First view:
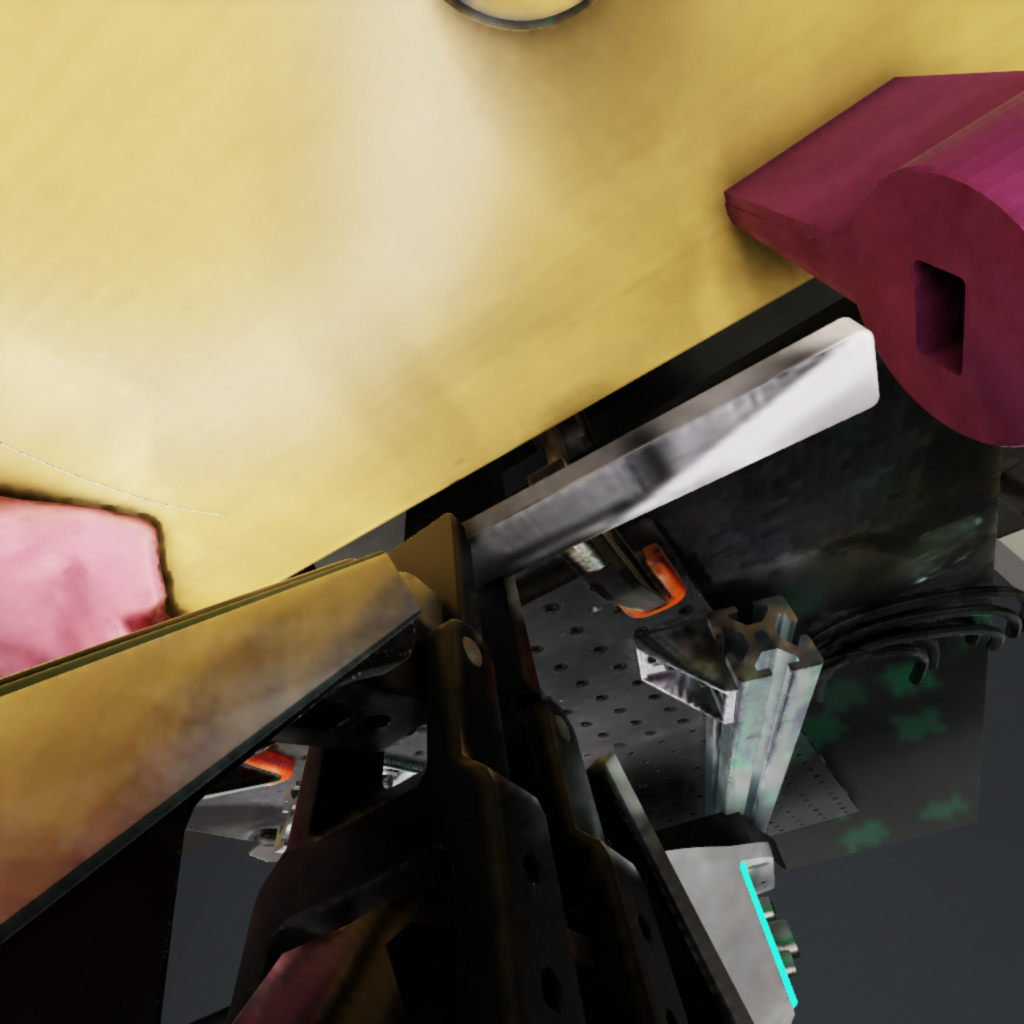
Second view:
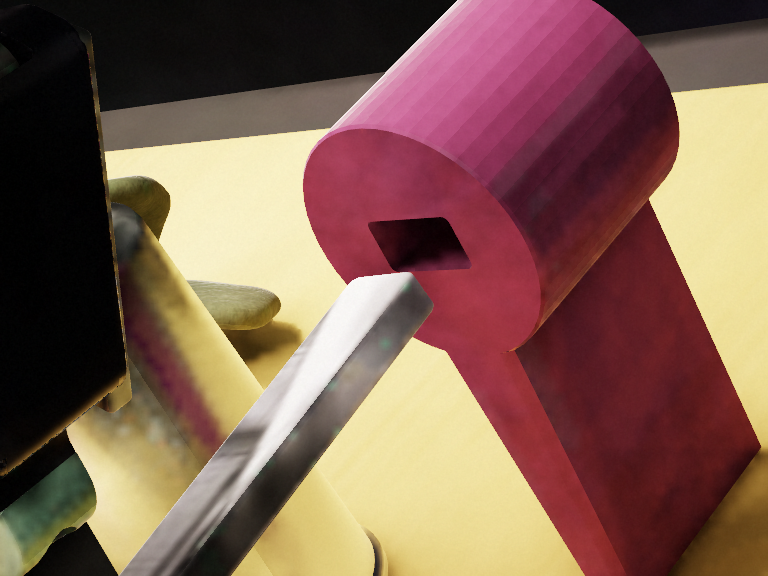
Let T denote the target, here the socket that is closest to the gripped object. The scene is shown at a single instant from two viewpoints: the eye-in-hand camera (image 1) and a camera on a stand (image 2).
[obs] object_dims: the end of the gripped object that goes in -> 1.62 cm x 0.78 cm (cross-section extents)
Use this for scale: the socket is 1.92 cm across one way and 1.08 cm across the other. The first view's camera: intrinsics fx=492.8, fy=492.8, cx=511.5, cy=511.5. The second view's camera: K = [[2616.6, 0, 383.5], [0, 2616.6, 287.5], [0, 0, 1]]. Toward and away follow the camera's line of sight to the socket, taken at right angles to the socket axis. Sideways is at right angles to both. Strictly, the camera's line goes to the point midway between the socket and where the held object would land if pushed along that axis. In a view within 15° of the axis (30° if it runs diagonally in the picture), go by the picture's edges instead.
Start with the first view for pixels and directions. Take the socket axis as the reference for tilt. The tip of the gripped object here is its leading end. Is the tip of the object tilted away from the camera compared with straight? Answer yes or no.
no

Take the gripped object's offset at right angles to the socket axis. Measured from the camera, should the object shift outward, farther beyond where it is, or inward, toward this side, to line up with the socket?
Inward

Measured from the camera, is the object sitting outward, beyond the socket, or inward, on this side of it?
Outward

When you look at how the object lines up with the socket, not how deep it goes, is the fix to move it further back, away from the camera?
No
